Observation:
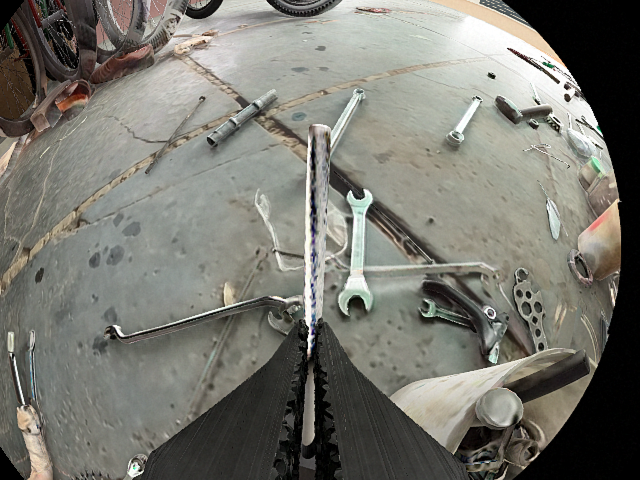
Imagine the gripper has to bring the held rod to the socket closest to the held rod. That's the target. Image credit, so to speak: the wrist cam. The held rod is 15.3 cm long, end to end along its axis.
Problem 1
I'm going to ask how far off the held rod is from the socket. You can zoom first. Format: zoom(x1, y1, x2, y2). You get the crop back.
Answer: zoom(240, 360, 360, 480)
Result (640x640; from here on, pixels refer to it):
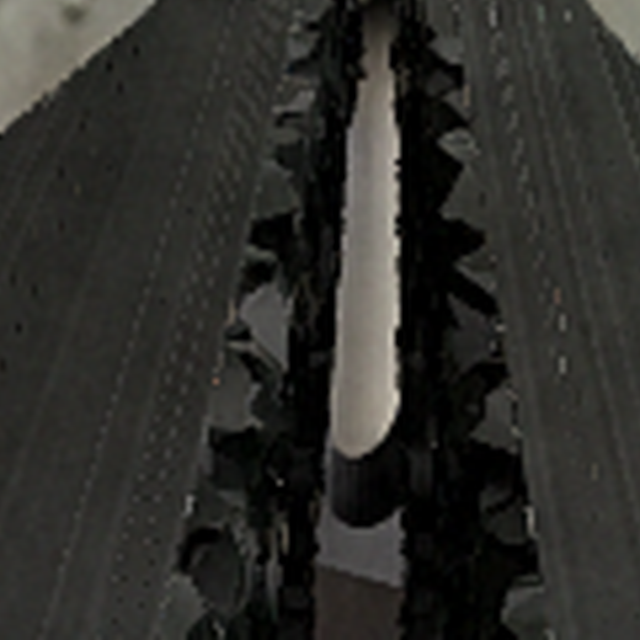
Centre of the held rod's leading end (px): (365, 412)
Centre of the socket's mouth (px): (372, 470)
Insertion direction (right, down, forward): [-0.03, 0.96, 0.29]
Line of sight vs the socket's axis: 28°
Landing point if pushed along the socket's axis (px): (364, 492)
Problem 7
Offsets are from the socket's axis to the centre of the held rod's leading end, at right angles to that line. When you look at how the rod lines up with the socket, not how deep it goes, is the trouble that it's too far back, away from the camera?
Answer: No
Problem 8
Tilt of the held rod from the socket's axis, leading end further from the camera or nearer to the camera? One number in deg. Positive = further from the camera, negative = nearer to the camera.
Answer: 0
